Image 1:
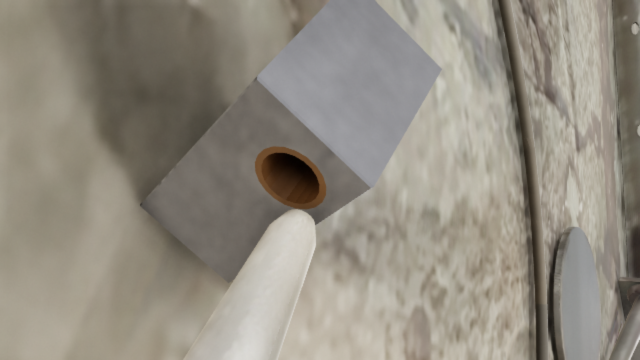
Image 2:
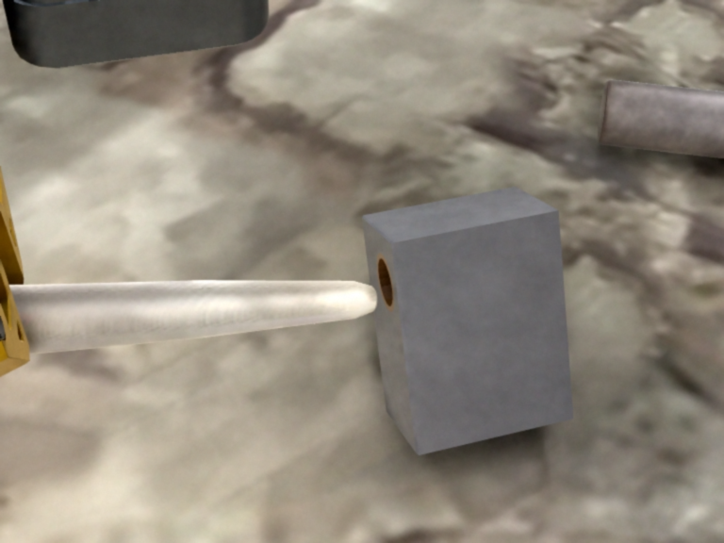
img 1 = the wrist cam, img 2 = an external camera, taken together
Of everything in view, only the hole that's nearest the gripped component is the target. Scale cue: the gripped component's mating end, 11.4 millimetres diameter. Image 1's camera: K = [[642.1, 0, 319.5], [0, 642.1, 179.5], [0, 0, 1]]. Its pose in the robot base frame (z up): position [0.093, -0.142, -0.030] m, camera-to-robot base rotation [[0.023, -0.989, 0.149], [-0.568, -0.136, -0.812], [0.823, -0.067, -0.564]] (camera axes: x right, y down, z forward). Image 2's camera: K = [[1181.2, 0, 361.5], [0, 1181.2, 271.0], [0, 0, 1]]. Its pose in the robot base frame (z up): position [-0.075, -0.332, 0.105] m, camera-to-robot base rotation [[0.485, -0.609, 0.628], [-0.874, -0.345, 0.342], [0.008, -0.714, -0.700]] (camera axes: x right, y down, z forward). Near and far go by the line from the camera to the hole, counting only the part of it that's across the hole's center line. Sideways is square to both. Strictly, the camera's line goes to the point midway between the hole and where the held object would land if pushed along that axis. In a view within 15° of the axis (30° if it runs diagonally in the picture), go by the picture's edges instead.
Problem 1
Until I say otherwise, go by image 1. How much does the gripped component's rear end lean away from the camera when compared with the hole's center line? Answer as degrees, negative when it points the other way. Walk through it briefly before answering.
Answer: If it were straight, the gripped component would be seen about 51° from end-on
It's seen about 43° from end-on
Its rear end leans 51 - 43 = 8° towards the camera, so its leading end points away from the camera
Answer: -8
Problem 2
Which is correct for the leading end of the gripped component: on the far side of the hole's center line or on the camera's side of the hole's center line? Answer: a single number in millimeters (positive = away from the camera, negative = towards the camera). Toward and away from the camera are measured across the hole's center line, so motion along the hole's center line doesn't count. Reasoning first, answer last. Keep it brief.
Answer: Image 1: leading end at (300, 220), hole at (289, 178)
Image 2: leading end at (374, 298), hole at (385, 282)
Let g be the gap along the axis, d the offset away from image 1's camera, and s the offset to the right in image 1
s ≈ 6.1 mm
In image 1 it looks 5.2 mm out along the axis: 0.75 g + 0.66 d - 0.02 s = 5.2
In image 2 it looks 3.3 mm across the axis (down is positive): 0.99 d + 0.13 s = 3.3
Solving: g = 4.9 mm, d = 2.5 mm
Answer: 2.5
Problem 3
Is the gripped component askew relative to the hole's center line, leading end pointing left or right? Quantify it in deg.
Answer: Left, 5 deg
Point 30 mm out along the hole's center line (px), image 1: (205, 294)
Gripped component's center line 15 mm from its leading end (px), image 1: (273, 275)
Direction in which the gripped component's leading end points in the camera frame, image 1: [0.27, -0.56, 0.78]
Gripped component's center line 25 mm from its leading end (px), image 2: (274, 303)
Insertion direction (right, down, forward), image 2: [0.96, -0.19, 0.21]
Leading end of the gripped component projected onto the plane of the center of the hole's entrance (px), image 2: (393, 294)
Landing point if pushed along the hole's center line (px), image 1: (311, 204)
